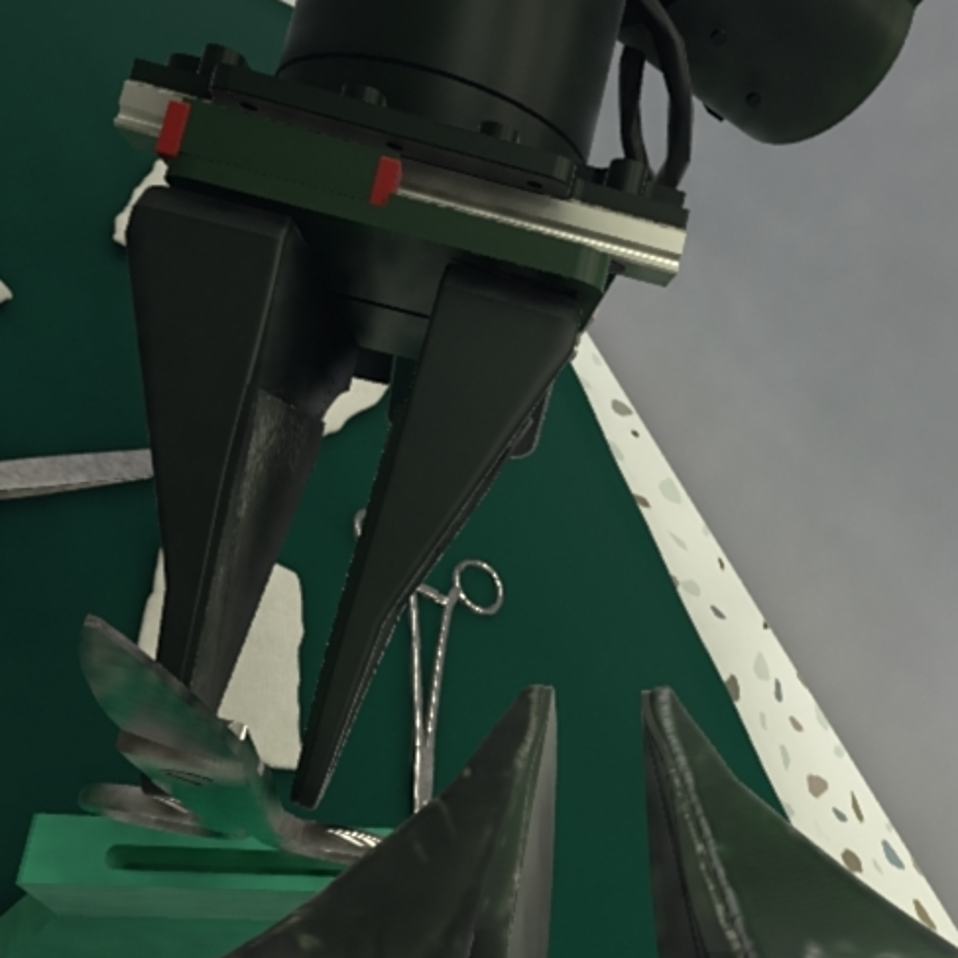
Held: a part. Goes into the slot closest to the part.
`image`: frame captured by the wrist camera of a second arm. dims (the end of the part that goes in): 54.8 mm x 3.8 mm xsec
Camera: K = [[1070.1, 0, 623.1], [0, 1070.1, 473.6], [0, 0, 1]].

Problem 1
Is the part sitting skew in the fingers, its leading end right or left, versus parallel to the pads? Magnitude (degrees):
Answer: left, 1°
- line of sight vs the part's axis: 6°
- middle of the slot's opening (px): (262, 862)
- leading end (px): (260, 837)
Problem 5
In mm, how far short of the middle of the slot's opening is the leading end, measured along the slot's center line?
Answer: Unclear from nearly end-on: about 15 to 38 mm. A side view would settle it.
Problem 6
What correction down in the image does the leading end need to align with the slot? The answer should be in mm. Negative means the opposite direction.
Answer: 0.6
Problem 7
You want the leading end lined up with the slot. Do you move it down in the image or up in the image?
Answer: down
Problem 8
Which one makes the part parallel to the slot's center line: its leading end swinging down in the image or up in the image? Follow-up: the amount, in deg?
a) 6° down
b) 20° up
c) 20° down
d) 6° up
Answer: a
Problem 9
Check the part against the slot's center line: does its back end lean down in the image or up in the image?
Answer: down
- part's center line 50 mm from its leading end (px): (234, 803)
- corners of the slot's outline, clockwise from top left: (107, 843), (411, 855), (409, 879), (102, 869)
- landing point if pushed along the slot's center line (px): (263, 858)
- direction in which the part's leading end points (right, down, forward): [-0.23, 0.39, 0.89]
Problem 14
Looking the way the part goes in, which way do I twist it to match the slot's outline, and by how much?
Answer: Counterclockwise, 8°
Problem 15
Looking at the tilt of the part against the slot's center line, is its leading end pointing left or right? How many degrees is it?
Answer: right, 1°
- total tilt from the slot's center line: 6°
